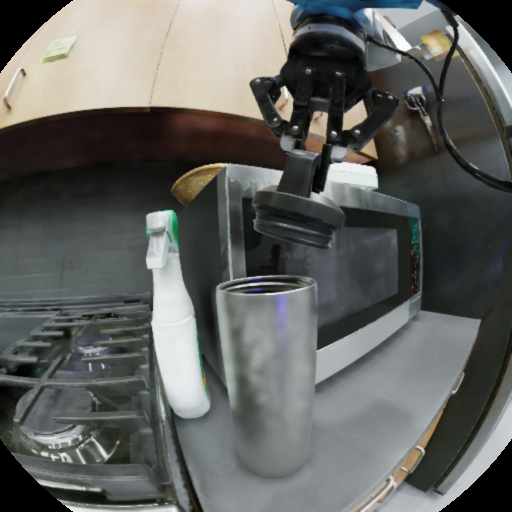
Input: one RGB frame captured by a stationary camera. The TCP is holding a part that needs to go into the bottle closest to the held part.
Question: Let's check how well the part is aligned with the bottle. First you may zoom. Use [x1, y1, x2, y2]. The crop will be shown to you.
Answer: [190, 60, 450, 320]
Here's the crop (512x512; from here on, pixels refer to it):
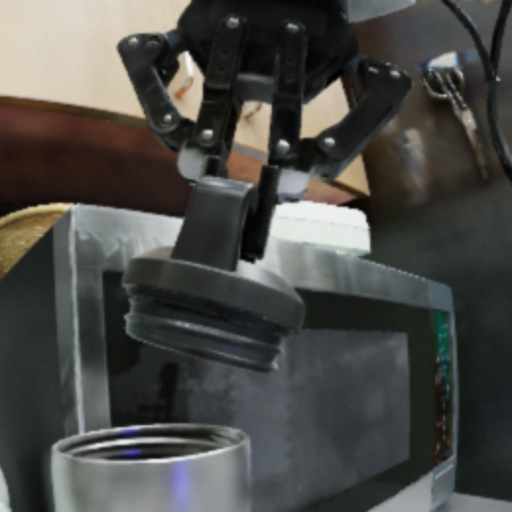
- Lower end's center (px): [198, 354]
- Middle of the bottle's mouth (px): [150, 439]
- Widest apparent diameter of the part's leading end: 151 px
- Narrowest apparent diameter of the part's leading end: 7 px
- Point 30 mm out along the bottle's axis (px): [145, 359]
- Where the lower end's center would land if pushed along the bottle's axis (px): [202, 430]

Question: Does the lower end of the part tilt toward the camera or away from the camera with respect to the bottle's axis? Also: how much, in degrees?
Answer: Away, 5°

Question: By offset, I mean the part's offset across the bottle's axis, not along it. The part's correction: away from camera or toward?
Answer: Toward the camera.

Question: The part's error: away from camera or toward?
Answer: Away from the camera.

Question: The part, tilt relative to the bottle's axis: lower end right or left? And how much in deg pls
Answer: Left, 19°

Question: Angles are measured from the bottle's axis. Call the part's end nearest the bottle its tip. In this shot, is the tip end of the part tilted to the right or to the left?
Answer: It's tilted to the left.
